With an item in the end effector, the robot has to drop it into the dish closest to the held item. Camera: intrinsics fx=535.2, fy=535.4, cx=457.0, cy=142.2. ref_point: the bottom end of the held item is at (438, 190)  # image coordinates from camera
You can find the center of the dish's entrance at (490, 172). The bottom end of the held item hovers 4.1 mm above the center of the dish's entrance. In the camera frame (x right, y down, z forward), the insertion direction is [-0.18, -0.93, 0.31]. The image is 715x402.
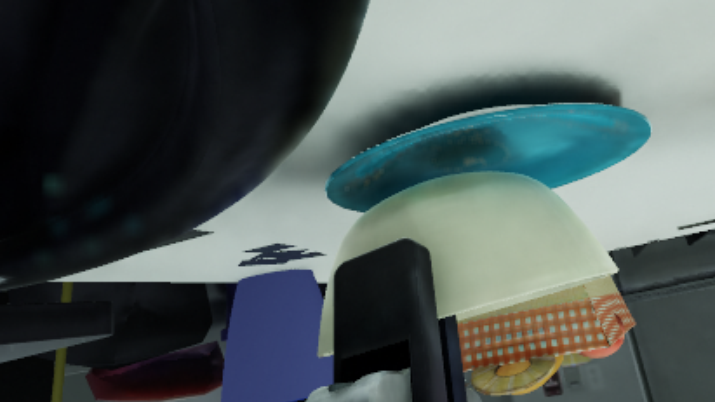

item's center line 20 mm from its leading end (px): (456, 257)
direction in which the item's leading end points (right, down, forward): [-0.26, -0.91, 0.32]
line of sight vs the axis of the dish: 76 deg
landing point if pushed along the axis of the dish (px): (436, 177)

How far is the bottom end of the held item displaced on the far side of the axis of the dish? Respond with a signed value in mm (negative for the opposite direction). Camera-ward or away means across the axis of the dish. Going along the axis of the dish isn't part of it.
-6.6

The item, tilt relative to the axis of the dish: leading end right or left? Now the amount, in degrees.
5 deg left

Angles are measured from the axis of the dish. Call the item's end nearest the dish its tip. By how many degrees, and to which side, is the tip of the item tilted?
5° to the left

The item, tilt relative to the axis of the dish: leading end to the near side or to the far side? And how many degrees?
1 deg to the far side
